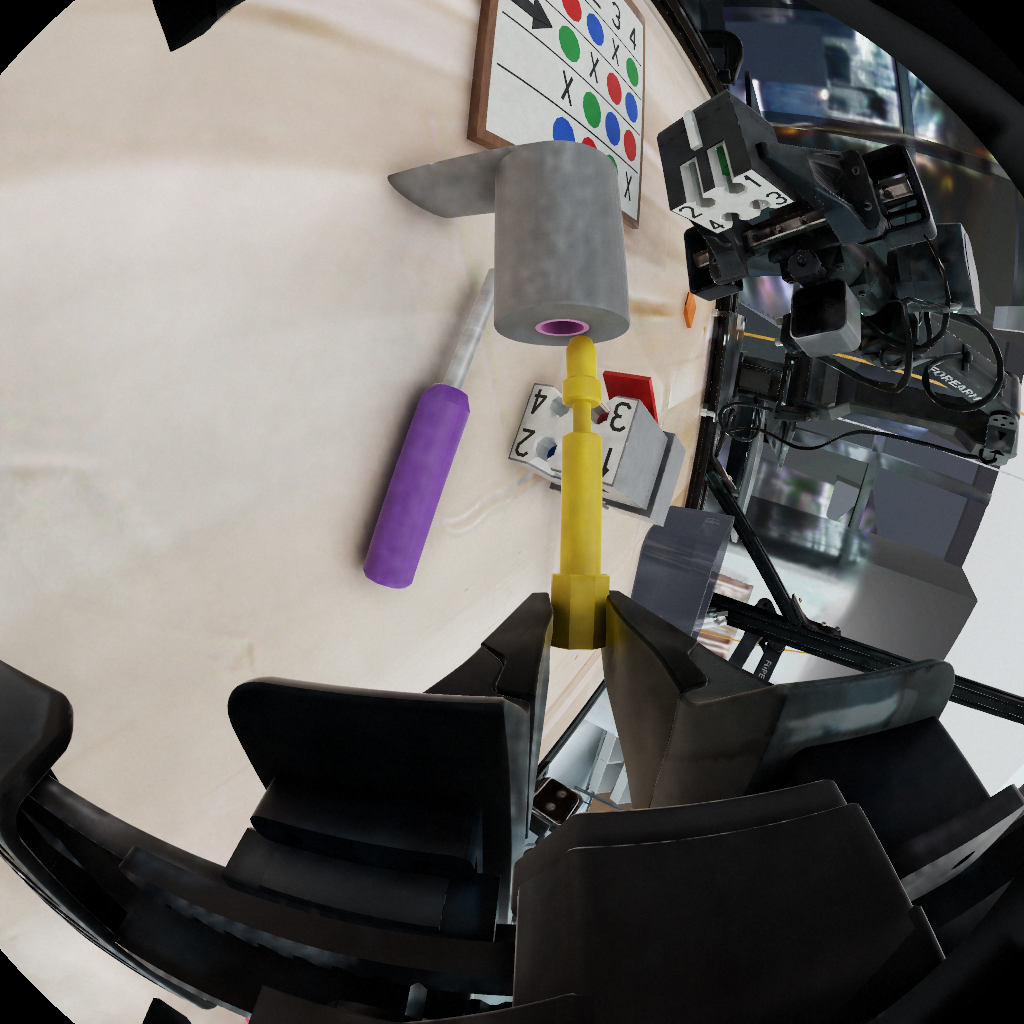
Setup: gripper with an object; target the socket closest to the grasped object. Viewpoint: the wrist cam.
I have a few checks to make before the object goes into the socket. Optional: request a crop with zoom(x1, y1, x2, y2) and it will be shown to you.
zoom(470, 270, 650, 450)
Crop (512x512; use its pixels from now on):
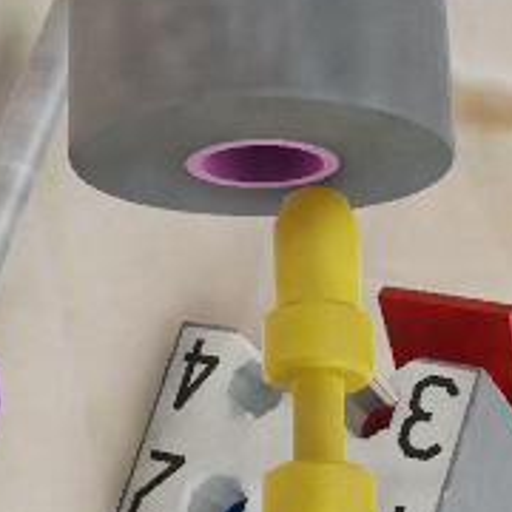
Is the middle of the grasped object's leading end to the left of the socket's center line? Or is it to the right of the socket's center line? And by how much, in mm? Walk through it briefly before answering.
Leading end at (315, 197), socket at (262, 164)
Gap along the axis ≈ 2.1 mm
Pushed straight in, it lands at (314, 175)
Its miss has a component of 51.8 px to the right
Scale that way ≈ 11.38 px/mm
Offset = 51.8 / 11.38 = 4.6 mm
=> Right, 4.6 mm
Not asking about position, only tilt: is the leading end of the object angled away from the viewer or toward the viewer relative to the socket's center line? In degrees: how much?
Away, 9°
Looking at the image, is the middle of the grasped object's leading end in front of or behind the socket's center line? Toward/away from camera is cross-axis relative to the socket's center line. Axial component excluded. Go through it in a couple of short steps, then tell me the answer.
Leading end at (315, 197), socket at (262, 164)
Gap along the axis ≈ 2.1 mm
Pushed straight in, it lands at (314, 175)
Its miss has a component of 11.4 px away from the viewer
Scale that way ≈ 3.47 px/mm
Offset = 11.4 / 3.47 = 3.3 mm
=> Behind
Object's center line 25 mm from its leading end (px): (318, 466)
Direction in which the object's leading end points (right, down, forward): [0.03, -1.00, 0.08]
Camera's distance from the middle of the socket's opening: 11.7 cm
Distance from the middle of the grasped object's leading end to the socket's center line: 5.6 mm
